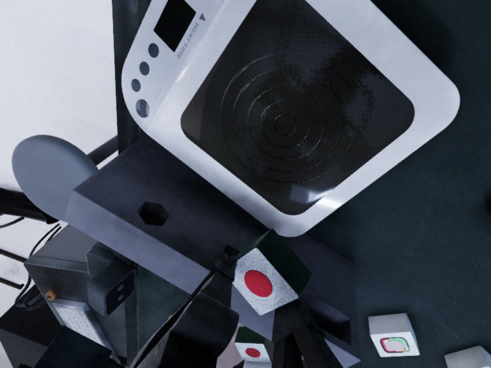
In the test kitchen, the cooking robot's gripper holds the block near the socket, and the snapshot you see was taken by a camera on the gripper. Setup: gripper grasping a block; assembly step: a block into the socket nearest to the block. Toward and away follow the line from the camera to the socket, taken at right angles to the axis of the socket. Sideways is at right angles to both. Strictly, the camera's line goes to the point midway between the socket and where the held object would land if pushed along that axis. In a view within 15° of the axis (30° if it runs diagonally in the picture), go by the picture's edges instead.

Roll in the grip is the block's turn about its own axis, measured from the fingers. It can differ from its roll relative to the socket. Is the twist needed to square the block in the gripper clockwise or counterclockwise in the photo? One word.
counterclockwise

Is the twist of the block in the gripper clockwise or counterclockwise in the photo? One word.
clockwise

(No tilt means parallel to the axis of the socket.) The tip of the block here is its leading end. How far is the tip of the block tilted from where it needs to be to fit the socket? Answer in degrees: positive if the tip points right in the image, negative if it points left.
-9°

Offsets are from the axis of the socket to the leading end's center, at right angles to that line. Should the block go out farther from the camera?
Yes

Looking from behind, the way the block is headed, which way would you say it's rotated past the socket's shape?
Clockwise.

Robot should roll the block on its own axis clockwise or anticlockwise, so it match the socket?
anticlockwise

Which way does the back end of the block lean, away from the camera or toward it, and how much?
Toward the camera, 3 degrees.
